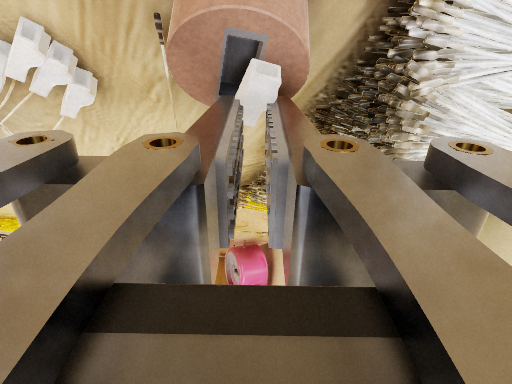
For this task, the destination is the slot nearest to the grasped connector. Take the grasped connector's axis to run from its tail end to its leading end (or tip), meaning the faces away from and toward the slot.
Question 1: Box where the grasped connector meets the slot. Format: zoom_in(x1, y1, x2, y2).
zoom_in(150, 0, 320, 170)
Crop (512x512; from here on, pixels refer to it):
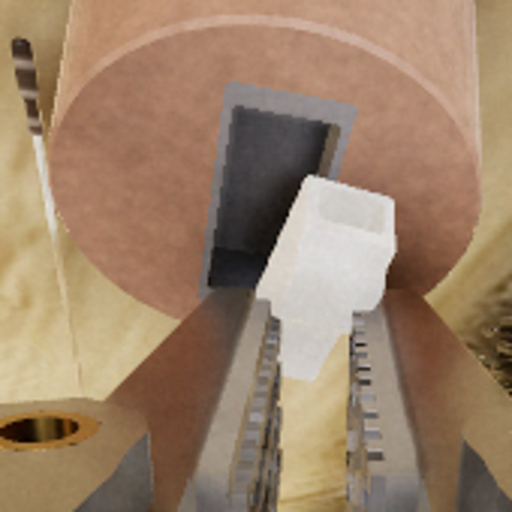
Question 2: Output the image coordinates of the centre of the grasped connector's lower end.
(310, 266)
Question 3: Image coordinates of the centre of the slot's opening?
(266, 216)
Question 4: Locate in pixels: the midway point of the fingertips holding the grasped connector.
(315, 397)
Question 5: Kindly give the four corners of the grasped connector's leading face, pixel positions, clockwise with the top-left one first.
(306, 171), (396, 196), (313, 339), (240, 323)
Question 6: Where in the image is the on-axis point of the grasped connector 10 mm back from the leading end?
(309, 338)
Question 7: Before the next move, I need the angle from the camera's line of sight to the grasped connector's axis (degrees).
50°
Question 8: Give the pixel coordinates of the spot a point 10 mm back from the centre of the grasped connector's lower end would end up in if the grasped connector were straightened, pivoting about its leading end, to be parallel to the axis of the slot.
(308, 338)
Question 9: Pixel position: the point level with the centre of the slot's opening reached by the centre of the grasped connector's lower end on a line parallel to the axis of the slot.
(310, 262)
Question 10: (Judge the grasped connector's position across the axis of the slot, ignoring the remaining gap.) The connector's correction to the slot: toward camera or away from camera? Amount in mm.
Toward camera, 7.0 mm.
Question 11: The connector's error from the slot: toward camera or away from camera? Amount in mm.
Away from camera, 7.0 mm.
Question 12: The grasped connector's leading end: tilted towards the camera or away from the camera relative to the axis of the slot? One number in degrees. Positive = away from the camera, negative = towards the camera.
1
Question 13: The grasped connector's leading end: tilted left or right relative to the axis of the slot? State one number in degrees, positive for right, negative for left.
-1
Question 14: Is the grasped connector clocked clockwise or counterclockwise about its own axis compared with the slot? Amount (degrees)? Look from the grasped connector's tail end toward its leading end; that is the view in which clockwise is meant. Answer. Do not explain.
clockwise, 7°
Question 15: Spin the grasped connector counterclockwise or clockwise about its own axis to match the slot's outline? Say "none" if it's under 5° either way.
counterclockwise
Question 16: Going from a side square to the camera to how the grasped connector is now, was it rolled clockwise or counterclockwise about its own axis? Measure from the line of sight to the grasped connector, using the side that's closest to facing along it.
clockwise
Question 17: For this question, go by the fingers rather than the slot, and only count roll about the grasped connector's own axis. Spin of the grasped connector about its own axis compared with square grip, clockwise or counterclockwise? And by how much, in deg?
clockwise, 19°
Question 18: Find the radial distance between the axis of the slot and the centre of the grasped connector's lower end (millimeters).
8.7 mm
